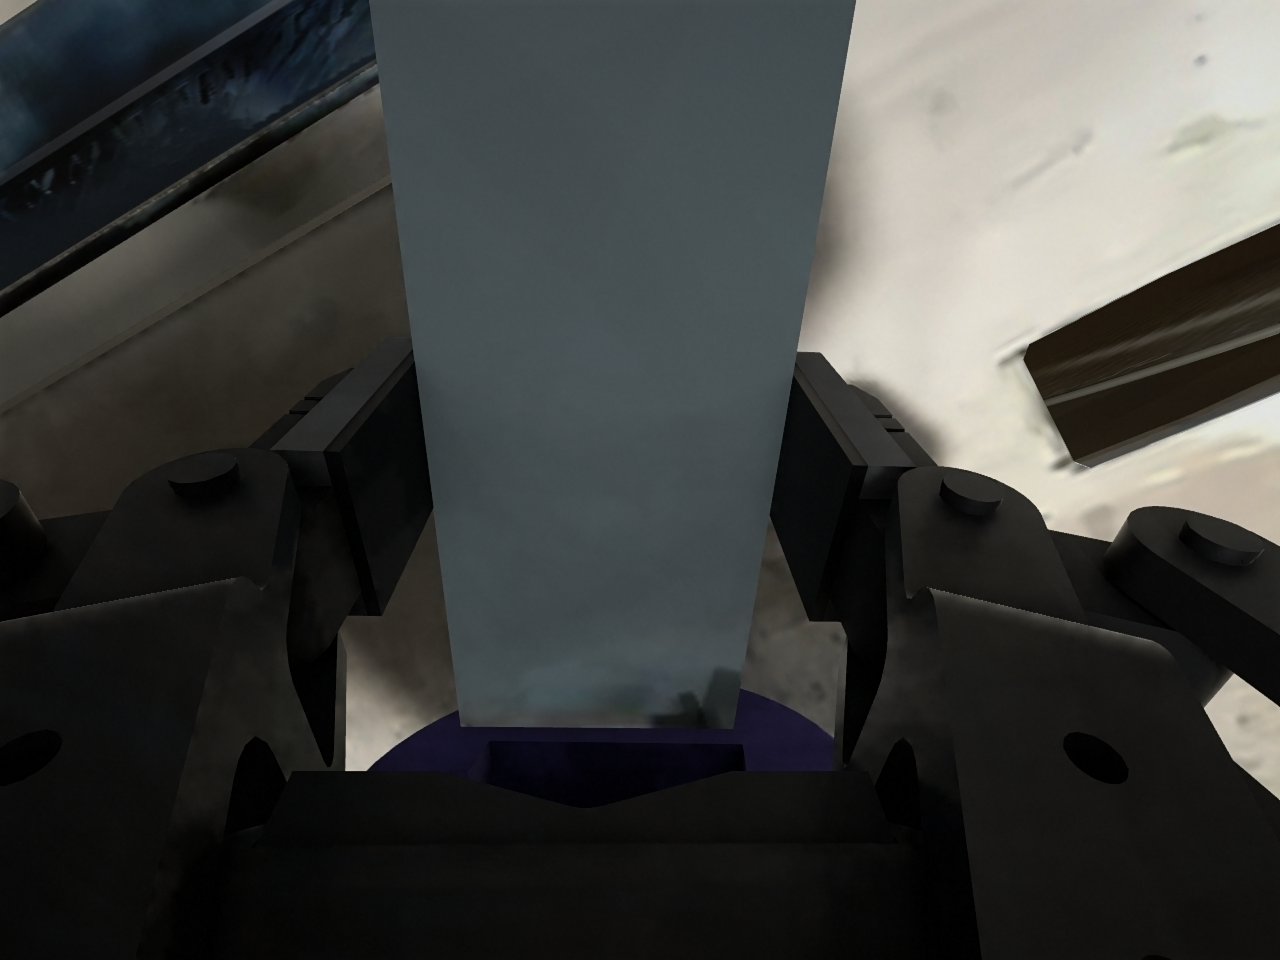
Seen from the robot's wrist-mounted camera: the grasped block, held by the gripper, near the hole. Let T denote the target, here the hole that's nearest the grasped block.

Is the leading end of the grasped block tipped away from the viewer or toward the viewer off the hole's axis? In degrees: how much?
Away, 23 degrees

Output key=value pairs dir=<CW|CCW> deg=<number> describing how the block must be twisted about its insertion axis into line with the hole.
dir=CW deg=8

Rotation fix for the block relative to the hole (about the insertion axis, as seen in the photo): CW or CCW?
CW

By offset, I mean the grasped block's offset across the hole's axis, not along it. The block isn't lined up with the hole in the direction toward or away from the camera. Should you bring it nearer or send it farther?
Nearer

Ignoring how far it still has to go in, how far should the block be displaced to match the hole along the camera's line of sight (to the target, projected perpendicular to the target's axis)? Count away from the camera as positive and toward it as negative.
-4 mm

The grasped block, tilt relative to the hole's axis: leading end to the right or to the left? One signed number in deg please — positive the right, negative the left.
-3

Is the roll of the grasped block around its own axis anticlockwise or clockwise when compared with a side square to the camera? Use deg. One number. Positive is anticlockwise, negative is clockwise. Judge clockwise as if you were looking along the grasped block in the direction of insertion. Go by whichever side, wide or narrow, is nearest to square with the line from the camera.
-1

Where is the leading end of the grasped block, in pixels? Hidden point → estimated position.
x=600, y=688

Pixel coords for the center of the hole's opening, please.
x=604, y=773

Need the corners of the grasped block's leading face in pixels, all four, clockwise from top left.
x=482, y=653, x=718, y=656, x=733, y=728, x=460, y=726

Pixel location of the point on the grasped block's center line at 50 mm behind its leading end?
x=605, y=462

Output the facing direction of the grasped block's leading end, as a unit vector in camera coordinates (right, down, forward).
[-0.05, 0.89, 0.45]

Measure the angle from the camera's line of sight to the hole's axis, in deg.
60 degrees

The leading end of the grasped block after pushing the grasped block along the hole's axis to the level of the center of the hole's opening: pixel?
x=603, y=760

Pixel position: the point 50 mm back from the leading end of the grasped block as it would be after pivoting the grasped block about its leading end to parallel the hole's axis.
x=587, y=438

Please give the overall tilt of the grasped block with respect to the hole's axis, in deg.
23 degrees
